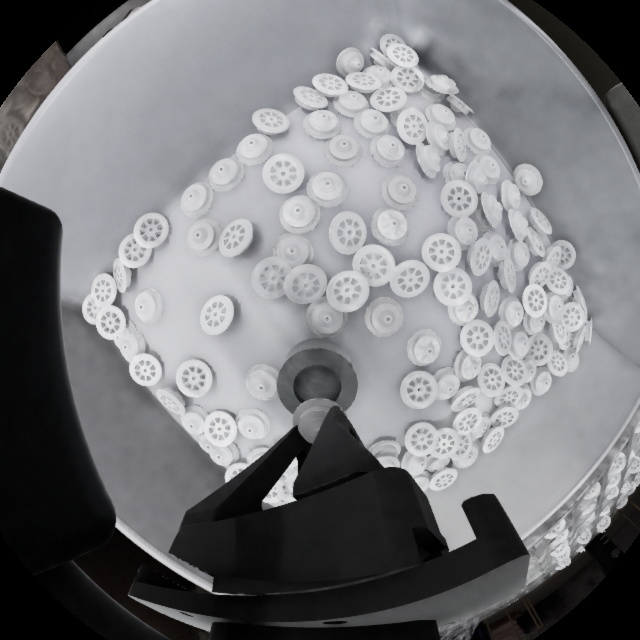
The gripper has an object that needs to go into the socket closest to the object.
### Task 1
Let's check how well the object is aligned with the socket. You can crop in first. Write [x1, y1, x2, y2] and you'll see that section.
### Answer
[260, 340, 380, 460]
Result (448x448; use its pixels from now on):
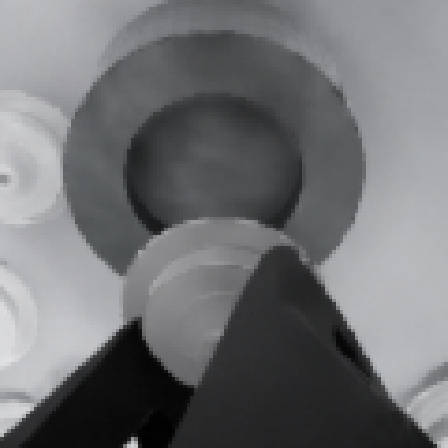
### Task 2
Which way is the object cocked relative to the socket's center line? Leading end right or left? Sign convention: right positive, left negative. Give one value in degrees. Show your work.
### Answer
Leading end at (223, 302)
10 mm back along its center line: (220, 342)
If it were straight, that would be at (224, 340)
The difference has a component of 3.8 px left
At about 7.74 px/mm, that's 3.8 / 7.74 = 0.5 mm
Its rear end leans asin(0.5 / 10) = 3° that way, so its leading end points right
Answer: +3
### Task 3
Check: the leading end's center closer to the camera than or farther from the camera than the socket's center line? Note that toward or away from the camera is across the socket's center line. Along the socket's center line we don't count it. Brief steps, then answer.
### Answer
Leading end at (223, 302), socket at (213, 177)
Gap along the axis ≈ 30.1 mm
Pushed straight in, it lands at (222, 211)
Its miss has a component of 34.0 px farther from the camera
Scale that way ≈ 5.46 px/mm
Offset = 34.0 / 5.46 = 6.2 mm
Answer: farther
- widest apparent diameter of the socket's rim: 179 px
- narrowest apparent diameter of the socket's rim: 162 px
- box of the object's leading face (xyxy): [121, 213, 326, 382]
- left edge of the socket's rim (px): (123, 177)
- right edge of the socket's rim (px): (303, 177)
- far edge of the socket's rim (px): (214, 256)
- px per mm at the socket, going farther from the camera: 5.5
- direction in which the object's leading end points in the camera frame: [0.04, -0.19, 0.98]
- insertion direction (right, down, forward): [-0.01, -0.15, 0.99]
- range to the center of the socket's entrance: 16.4 cm
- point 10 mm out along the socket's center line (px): (213, 202)
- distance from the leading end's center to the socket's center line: 6.4 mm
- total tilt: 4°
